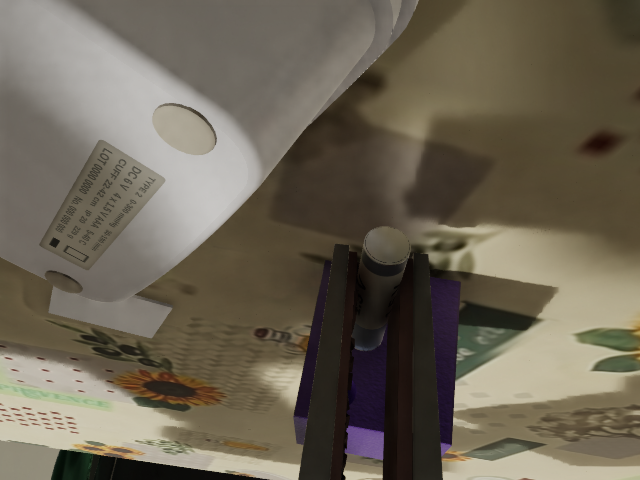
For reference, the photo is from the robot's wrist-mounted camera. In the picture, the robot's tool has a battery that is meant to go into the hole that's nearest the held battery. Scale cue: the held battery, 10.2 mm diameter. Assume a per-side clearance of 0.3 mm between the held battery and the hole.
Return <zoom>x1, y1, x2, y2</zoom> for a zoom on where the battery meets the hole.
<zoom>250, 230, 440, 420</zoom>
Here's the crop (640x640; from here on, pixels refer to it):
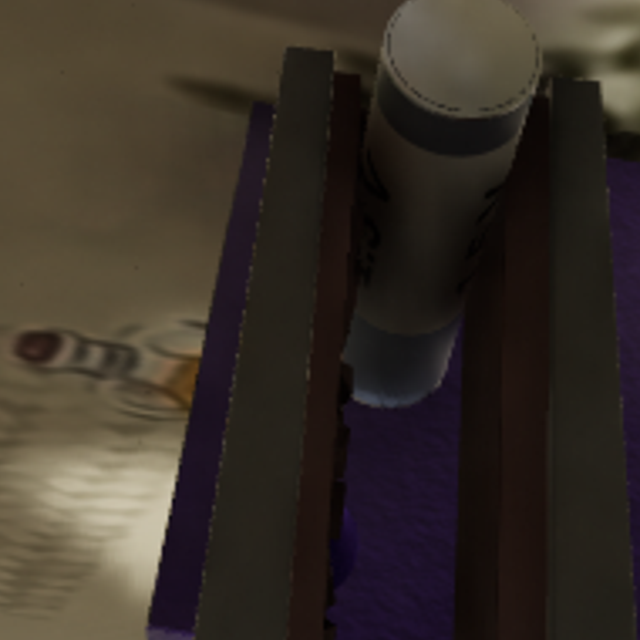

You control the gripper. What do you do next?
Tilt the battery's rear end 4.8 degrees towards the camera, pivoting on its leading end. Move the battery 5 mm left and 7 mm towards the camera. Then slide it straight in.
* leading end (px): [383, 359]
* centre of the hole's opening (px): [301, 541]
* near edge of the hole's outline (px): [291, 599]
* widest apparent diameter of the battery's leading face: 125 px
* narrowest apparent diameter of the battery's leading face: 110 px
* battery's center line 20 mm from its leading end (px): [414, 237]
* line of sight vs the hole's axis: 17.1 degrees
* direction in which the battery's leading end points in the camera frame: [-0.05, 0.59, 0.81]
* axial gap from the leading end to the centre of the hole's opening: 30 mm
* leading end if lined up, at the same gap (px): [314, 428]
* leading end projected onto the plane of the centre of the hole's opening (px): [360, 480]
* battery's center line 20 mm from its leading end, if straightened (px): [403, 255]
